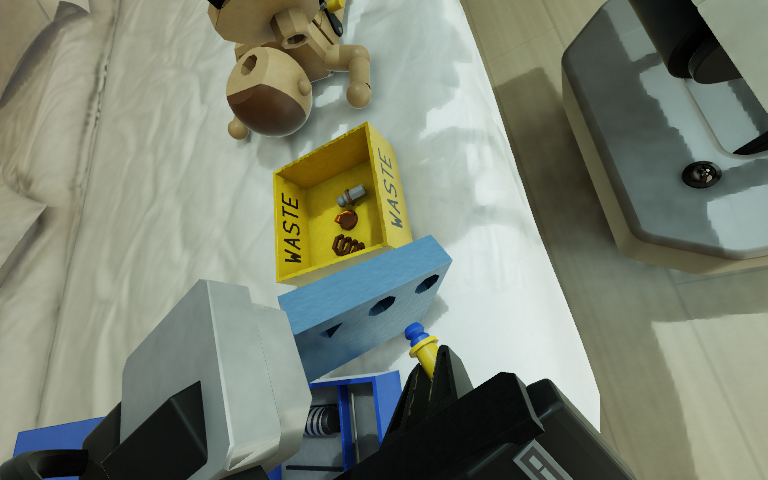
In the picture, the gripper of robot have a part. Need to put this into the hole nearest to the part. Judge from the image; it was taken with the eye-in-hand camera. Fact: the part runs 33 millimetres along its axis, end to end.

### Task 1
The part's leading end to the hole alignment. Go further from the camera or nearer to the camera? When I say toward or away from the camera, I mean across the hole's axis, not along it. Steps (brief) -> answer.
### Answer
Leading end at (411, 326), hole at (382, 306)
Gap along the axis ≈ 20.8 mm
Pushed straight in, it lands at (393, 300)
Its miss has a component of 2.2 px further from the camera
Scale that way ≈ 0.52 px/mm
Offset = 2.2 / 0.52 = 4.2 mm
So: Nearer
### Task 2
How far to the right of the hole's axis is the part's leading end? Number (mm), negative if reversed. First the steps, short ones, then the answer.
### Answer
Leading end at (411, 326), hole at (382, 306)
Gap along the axis ≈ 20.8 mm
Pushed straight in, it lands at (393, 300)
Its miss has a component of 12.7 px to the right
Scale that way ≈ 1.52 px/mm
Offset = 12.7 / 1.52 = 8.4 mm
So: 8.4
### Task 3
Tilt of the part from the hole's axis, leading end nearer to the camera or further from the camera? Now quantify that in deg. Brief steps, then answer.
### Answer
If it were straight, the part would be seen about 76° from end-on
It's seen about 72° from end-on
Its back end leans 76 - 72 = 4° nearer to the camera, so its leading end points further from the camera
So: Further, 4 degrees
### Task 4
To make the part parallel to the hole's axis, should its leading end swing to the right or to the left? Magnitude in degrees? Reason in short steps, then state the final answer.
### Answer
Leading end at (411, 326)
20 mm back along its center line: (428, 354)
If it were straight, that would be at (430, 354)
The difference has a component of 1.0 px to the left
At about 1.67 px/mm, that's 1.0 / 1.67 = 0.6 mm
Its back end leans asin(0.6 / 20) = 2° that way, so its leading end points to the right
So: Left, 2 degrees
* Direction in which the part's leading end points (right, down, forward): [-0.48, -0.68, 0.55]
